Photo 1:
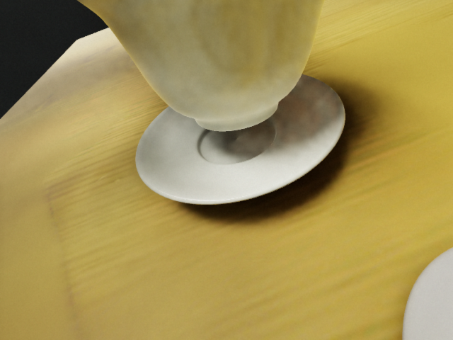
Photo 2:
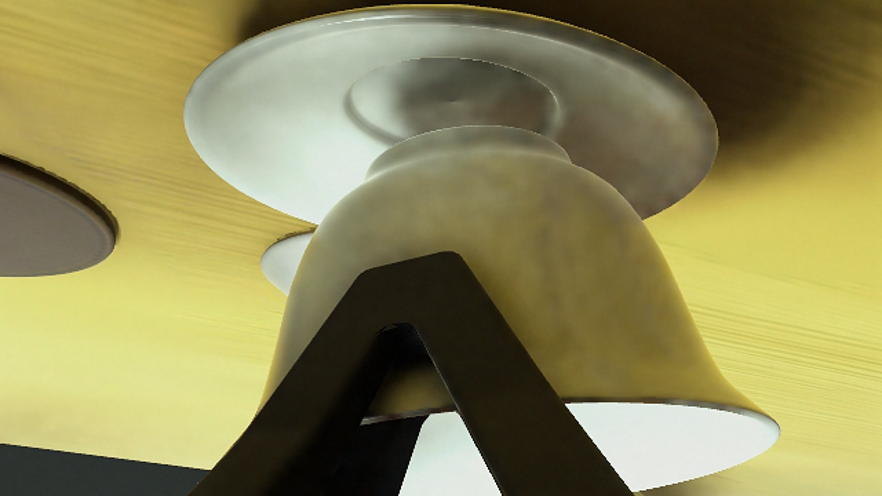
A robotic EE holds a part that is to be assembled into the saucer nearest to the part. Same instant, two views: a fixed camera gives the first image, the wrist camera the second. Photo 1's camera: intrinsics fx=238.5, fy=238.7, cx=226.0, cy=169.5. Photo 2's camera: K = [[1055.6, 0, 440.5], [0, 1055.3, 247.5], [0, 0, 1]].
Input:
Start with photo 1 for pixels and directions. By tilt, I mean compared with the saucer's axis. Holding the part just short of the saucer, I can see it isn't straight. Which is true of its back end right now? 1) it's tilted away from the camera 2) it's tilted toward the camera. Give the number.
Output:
1
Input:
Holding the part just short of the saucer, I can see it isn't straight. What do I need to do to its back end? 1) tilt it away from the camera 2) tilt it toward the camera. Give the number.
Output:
2
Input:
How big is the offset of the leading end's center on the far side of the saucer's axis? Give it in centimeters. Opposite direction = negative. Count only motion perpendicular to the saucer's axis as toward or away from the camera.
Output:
+0.14
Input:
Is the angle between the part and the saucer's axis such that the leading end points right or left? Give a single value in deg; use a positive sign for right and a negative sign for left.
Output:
-5
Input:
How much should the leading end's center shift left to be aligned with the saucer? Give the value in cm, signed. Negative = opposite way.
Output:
+0.30
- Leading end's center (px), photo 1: [236, 111]
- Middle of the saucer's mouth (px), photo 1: [231, 119]
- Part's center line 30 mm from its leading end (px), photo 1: [222, 35]
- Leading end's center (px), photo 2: [467, 174]
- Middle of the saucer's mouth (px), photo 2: [449, 158]
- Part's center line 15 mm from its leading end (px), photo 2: [474, 253]
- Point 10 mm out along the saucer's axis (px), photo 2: [446, 210]
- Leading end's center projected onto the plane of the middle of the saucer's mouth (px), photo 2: [467, 160]
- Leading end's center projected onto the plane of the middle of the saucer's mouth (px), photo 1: [237, 116]
